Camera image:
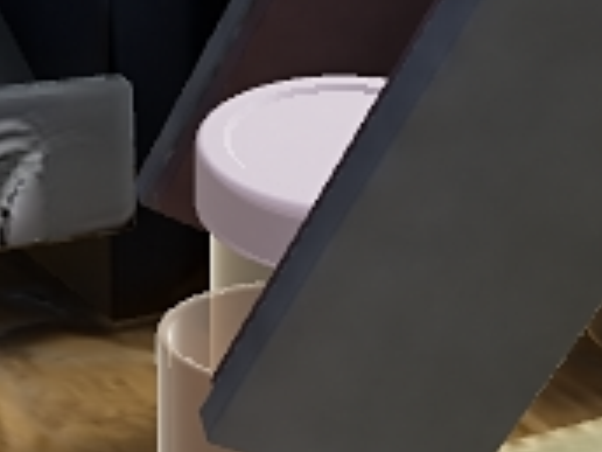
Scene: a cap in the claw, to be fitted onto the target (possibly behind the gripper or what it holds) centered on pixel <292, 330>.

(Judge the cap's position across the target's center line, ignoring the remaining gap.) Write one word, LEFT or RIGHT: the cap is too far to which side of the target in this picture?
RIGHT
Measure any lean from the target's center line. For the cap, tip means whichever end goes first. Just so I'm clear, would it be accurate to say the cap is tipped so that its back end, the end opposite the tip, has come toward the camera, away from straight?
Yes
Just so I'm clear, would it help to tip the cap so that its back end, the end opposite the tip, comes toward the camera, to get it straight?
No
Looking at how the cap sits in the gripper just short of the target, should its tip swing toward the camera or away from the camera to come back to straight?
Its tip should swing 9.5° toward the camera.
